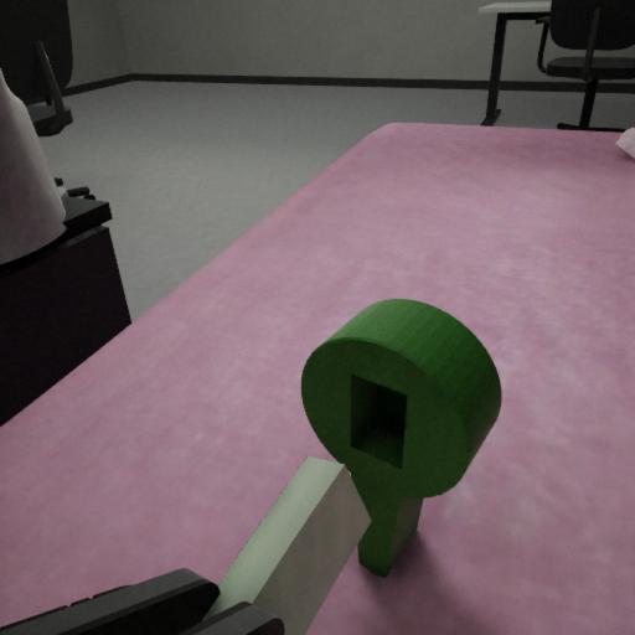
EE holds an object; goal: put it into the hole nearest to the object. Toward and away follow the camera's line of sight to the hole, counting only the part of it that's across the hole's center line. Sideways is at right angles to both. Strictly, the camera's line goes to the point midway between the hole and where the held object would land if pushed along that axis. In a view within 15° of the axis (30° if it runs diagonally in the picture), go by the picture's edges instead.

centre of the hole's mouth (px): [376, 422]
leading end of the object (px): [340, 488]
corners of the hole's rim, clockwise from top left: [350, 373], [407, 395], [401, 469], [350, 446]
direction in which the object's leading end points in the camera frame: [0.50, -0.61, 0.62]
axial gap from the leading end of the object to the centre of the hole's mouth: 21 mm
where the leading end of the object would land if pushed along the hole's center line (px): [386, 432]
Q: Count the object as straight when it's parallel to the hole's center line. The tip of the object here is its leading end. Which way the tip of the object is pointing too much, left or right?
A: It points too much to the left.
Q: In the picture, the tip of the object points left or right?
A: left
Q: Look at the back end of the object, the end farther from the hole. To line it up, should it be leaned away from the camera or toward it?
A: Toward it
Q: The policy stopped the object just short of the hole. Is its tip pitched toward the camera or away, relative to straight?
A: Its tip is pitched toward the camera.
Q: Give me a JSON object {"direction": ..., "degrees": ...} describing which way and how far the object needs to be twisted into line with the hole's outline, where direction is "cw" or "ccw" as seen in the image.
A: {"direction": "cw", "degrees": 15}
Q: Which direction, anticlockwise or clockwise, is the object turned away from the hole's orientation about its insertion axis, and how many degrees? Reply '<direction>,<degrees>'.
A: anticlockwise,15
